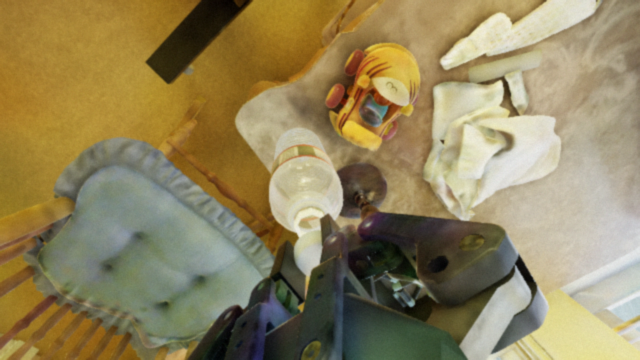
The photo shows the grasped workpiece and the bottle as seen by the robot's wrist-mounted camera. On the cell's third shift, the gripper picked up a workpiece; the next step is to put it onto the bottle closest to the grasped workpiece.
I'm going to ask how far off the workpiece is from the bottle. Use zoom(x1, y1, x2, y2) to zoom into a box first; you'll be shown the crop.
zoom(260, 190, 360, 290)
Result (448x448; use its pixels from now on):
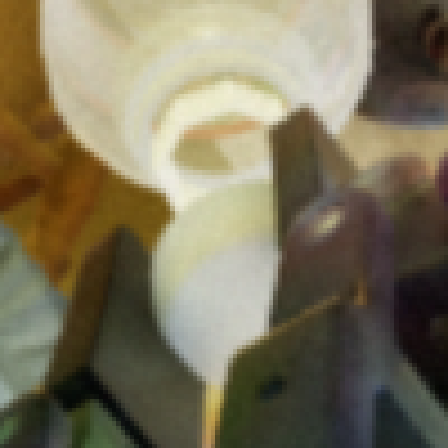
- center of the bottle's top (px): x=229, y=167
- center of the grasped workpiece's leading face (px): x=252, y=264
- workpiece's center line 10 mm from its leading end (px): x=261, y=312
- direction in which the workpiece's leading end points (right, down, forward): [-0.13, -0.39, 0.91]
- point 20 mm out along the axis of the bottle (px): x=242, y=249
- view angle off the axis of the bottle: 34°
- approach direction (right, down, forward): [-0.12, -0.40, 0.91]
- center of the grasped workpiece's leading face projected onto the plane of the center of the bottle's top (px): x=239, y=185
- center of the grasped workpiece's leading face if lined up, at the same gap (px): x=241, y=245
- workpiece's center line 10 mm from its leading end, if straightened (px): x=260, y=313
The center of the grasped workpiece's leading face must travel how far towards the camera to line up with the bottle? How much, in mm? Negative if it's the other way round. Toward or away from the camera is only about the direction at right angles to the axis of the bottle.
+3.6
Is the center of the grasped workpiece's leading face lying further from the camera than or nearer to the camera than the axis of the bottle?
further
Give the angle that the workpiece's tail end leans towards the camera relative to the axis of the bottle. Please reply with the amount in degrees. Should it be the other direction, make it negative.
0
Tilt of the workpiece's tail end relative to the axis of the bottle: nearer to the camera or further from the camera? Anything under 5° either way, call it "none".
none
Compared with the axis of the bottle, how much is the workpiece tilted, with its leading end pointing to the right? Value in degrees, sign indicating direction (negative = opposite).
-1
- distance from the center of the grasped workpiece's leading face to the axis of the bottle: 3.7 mm
